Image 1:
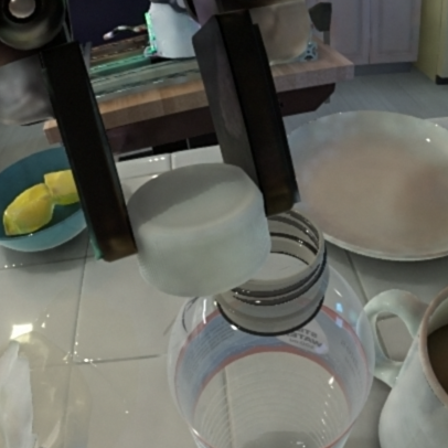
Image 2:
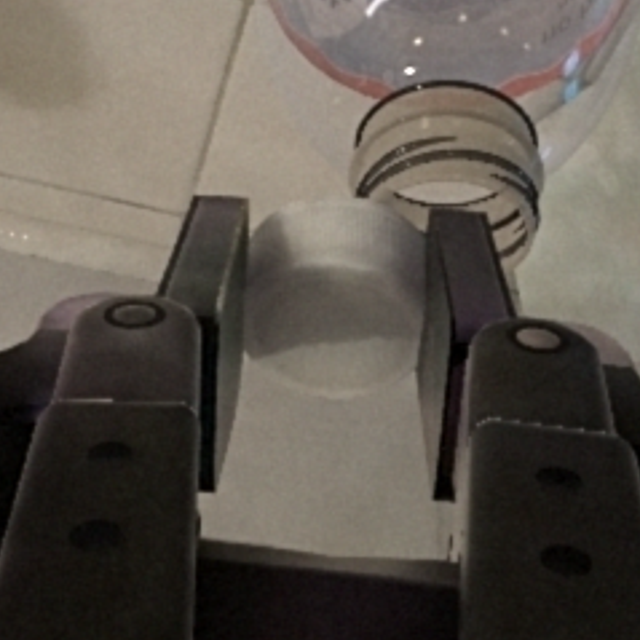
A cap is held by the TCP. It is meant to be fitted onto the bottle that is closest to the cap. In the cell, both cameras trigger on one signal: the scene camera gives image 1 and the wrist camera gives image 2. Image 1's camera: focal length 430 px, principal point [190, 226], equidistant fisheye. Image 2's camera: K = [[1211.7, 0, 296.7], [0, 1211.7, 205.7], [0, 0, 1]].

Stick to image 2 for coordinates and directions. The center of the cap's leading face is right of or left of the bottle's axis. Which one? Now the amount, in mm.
Left, 14 mm
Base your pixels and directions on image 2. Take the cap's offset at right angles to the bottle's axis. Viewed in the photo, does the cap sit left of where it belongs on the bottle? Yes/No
Yes
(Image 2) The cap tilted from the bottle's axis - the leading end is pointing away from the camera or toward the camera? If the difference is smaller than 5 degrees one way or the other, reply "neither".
Away
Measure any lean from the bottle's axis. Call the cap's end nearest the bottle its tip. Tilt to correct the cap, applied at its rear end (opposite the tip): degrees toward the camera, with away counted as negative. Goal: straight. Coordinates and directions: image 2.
-8°
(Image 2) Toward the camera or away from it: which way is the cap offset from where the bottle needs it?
Away
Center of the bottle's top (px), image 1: [267, 239]
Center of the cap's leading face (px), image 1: [204, 250]
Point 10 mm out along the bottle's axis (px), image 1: [265, 202]
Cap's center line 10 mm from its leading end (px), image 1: [194, 207]
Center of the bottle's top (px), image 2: [445, 237]
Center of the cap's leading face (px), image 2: [338, 267]
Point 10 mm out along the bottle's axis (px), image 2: [445, 295]
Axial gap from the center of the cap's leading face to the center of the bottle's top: 5 mm
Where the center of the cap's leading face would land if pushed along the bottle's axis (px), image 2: [340, 239]
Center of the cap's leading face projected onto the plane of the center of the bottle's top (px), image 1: [207, 267]
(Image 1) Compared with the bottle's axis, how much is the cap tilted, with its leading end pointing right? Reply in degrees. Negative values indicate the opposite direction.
+2
